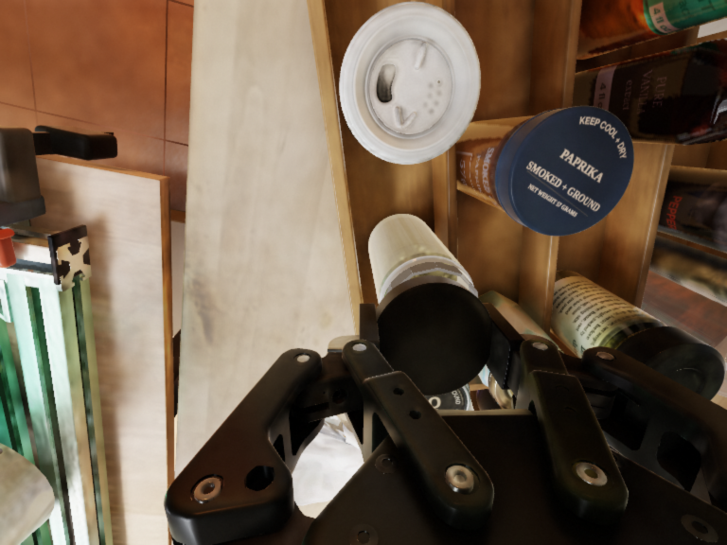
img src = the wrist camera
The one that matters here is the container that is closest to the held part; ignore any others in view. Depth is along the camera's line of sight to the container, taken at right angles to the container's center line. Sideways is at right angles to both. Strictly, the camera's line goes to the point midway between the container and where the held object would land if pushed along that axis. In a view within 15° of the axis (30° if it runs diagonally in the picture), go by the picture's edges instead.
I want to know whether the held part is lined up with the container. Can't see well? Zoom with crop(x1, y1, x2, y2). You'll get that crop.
crop(350, 210, 550, 410)
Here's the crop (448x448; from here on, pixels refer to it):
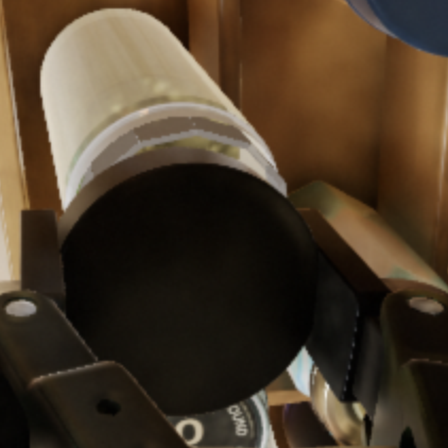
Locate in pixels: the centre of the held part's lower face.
[172, 269]
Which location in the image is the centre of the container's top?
[184, 229]
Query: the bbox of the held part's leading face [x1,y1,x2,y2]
[46, 146, 297, 384]
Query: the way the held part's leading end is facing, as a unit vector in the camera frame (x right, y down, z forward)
[-0.04, -0.23, 0.97]
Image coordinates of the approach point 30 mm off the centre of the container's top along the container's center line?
[223, 315]
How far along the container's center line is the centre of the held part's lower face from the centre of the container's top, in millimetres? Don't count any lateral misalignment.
7.5 mm
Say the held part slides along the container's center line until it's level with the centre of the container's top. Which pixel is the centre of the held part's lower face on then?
[165, 250]
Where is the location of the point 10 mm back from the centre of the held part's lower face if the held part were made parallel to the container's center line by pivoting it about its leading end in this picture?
[184, 298]
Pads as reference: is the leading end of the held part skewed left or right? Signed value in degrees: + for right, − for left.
-1
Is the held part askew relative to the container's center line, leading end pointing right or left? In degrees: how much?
left, 3°
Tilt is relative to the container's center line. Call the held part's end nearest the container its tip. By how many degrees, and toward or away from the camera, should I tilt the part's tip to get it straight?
8 degrees, toward the camera.
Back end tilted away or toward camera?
toward
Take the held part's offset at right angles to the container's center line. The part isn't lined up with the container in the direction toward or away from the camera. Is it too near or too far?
Too far
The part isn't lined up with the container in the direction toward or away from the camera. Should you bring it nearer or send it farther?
Nearer
